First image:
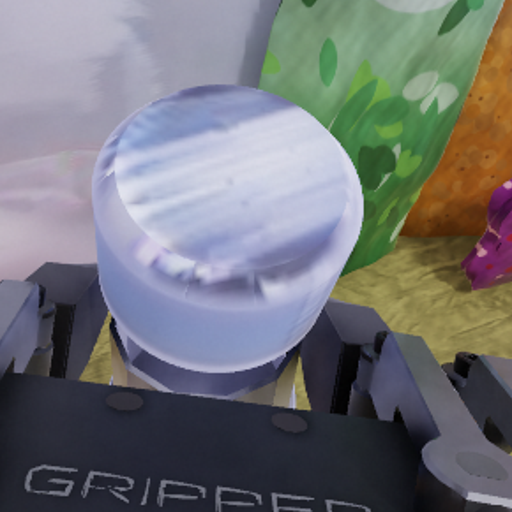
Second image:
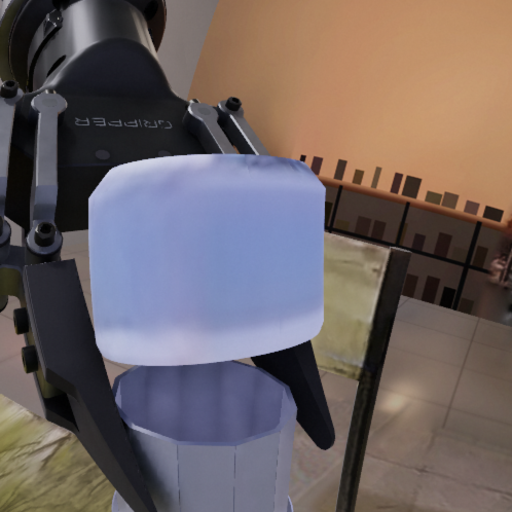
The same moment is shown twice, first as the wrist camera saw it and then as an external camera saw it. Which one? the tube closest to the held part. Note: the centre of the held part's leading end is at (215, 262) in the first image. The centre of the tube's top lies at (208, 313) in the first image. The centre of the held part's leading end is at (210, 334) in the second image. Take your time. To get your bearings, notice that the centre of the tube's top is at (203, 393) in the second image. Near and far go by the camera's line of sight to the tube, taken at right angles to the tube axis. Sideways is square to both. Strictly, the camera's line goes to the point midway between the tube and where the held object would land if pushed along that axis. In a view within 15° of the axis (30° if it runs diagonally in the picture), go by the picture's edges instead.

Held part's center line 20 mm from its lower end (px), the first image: (225, 211)
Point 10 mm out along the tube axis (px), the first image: (210, 284)
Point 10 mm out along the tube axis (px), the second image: (205, 352)
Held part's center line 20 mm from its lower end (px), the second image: (206, 239)
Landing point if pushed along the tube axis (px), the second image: (205, 397)
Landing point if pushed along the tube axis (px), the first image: (212, 306)
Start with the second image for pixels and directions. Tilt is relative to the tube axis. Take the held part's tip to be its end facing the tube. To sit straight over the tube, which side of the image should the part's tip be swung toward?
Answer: Left
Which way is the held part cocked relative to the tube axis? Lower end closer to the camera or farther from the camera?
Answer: Closer
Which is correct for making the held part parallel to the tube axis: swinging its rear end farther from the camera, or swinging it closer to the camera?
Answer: Closer
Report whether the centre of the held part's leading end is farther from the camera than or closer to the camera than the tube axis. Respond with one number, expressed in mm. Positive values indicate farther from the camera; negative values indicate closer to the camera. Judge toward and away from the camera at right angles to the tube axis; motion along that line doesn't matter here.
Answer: -2
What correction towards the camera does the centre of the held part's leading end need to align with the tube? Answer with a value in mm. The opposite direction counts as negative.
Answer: -2
